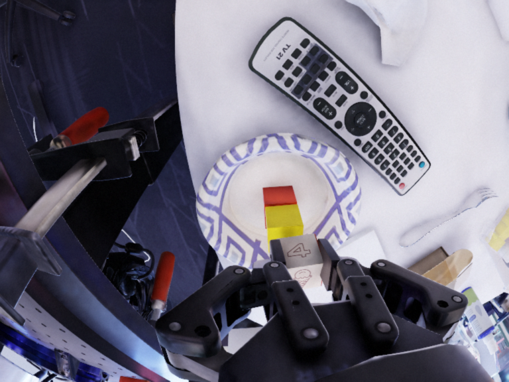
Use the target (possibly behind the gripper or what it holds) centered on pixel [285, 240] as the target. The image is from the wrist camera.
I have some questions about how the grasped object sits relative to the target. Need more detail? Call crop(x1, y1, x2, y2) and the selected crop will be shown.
crop(230, 190, 340, 300)
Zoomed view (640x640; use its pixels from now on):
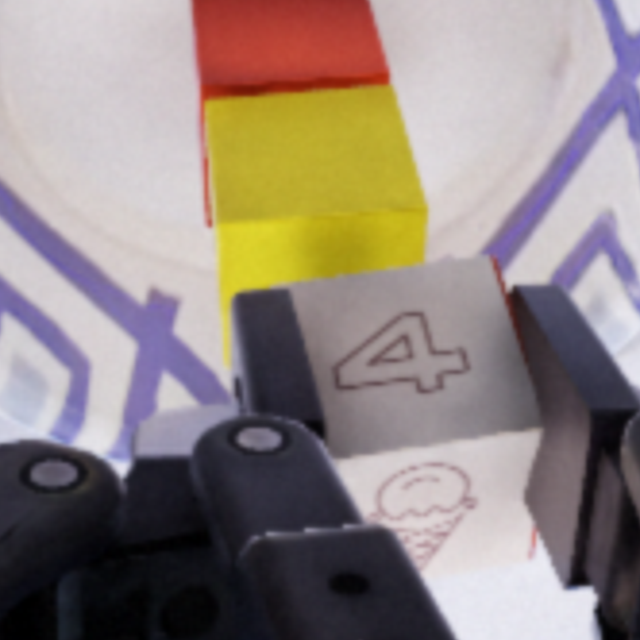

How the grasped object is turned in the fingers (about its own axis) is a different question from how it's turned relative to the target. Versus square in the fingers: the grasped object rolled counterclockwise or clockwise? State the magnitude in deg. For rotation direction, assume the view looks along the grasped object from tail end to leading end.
counterclockwise, 8°

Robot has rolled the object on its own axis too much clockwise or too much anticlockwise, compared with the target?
anticlockwise

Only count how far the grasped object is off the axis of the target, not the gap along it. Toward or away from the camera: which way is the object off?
Toward the camera

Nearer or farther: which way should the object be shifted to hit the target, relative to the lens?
Farther

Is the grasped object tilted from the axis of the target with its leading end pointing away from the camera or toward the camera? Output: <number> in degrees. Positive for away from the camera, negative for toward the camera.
0

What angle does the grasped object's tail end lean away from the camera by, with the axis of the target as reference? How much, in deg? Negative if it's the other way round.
0

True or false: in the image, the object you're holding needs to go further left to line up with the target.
True

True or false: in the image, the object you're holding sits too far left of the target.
False

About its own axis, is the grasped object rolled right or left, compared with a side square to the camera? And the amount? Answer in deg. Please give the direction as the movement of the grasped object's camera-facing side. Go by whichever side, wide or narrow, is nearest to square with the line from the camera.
right, 8°

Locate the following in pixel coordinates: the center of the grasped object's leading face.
(381, 343)

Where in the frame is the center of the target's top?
(324, 293)

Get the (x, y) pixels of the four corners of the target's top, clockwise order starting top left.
(215, 226), (430, 206), (421, 353), (226, 372)

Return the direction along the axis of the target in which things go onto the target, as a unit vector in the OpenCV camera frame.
[-0.02, -0.54, 0.84]

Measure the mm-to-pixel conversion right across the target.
7.1

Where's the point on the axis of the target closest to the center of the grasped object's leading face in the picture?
(337, 371)

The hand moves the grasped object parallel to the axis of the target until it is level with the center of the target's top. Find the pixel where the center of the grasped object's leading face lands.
(365, 266)
